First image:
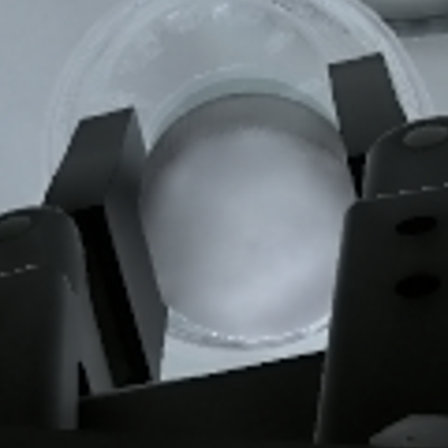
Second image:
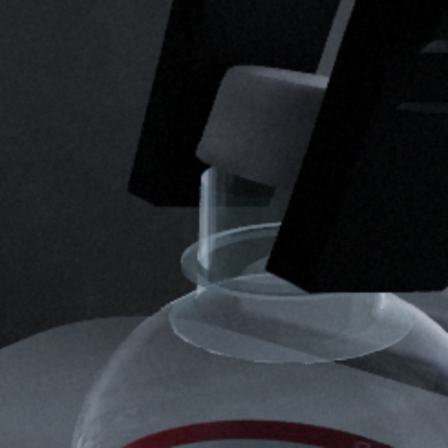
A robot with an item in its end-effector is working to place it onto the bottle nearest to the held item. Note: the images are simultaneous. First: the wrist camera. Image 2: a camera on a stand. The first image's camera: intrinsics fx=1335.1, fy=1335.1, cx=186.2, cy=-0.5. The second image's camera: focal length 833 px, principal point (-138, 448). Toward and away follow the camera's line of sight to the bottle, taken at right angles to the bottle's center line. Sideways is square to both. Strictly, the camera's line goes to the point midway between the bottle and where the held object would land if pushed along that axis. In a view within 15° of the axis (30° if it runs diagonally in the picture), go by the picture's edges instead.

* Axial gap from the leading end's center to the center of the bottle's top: 1.05 cm
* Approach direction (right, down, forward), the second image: [0.16, 0.85, 0.50]
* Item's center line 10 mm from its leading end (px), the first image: (253, 235)
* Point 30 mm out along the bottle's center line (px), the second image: (314, 11)
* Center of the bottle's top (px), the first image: (249, 186)
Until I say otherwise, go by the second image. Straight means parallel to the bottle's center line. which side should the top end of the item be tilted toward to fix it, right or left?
left
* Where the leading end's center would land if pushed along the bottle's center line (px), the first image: (247, 189)
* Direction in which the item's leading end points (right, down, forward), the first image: [0.03, -0.27, 0.96]
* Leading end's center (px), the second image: (301, 175)
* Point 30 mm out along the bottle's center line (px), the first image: (263, 217)
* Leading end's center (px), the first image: (251, 198)
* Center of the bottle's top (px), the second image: (290, 252)
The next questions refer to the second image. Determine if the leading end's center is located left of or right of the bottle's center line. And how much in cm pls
0.04 cm right
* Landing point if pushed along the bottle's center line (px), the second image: (294, 252)
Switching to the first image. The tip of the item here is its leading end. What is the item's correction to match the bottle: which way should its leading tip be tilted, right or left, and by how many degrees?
Left, 1.7 degrees
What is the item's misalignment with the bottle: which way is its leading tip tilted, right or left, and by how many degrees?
Right, 1.7 degrees
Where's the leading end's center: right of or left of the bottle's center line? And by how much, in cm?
0.02 cm left
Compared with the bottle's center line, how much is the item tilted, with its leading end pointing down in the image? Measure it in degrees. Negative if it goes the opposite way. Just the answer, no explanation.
-17.4
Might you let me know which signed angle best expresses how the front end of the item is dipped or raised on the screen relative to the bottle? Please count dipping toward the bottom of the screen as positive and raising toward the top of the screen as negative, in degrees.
-17.4°
